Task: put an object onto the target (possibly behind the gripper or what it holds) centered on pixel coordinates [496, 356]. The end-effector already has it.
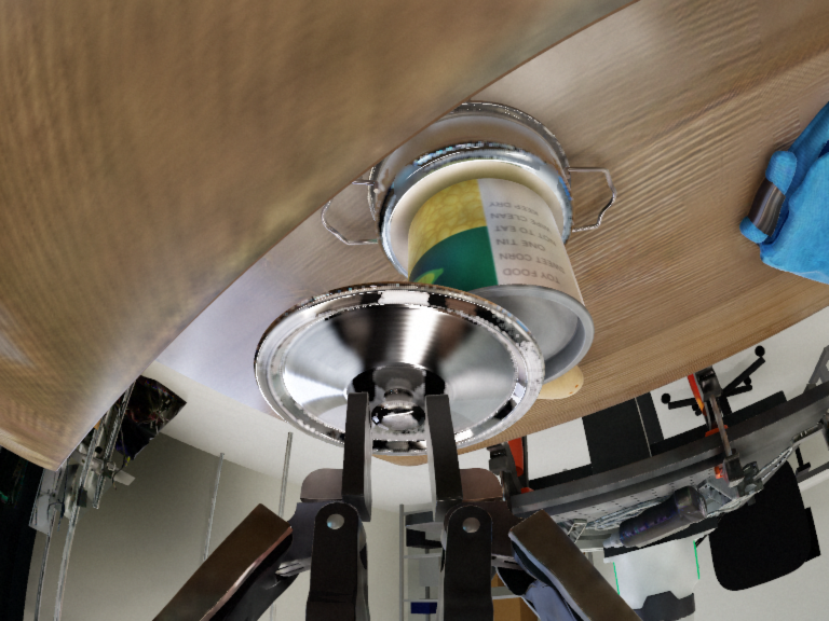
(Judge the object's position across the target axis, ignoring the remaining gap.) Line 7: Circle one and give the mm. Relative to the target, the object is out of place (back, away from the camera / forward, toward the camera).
Back, away from the camera, 3.3 mm
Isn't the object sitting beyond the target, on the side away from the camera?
Yes
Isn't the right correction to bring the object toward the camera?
Yes
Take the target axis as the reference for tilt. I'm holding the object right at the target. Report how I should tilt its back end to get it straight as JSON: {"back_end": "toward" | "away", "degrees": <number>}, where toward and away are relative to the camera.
{"back_end": "away", "degrees": 6}
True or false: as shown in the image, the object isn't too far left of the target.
False
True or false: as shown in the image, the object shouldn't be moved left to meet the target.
True
